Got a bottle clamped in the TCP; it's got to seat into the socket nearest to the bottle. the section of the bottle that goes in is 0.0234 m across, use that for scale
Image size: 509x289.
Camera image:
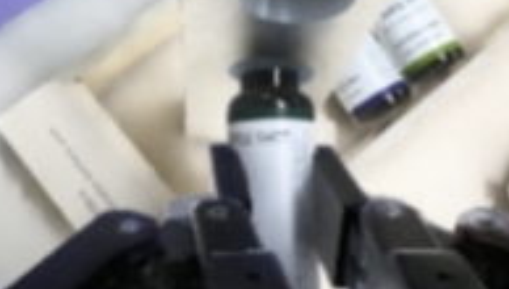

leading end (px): (269, 74)
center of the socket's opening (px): (270, 73)
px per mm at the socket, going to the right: 3.6
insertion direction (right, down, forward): [0.10, -0.96, 0.24]
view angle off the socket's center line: 69 degrees
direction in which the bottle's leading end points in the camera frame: [-0.01, -0.99, 0.10]
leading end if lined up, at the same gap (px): (270, 79)
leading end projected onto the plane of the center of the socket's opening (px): (269, 69)
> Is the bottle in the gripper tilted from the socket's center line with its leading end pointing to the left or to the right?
left
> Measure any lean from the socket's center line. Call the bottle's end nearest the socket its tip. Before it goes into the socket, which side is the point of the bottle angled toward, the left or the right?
It's angled toward the left.
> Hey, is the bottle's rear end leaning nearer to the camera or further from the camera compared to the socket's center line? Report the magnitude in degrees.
9 degrees further
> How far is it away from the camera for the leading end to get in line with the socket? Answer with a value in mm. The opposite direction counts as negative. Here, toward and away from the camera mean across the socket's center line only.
3.4
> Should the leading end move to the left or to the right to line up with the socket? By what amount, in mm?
0.5 mm right
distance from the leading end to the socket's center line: 3.4 mm
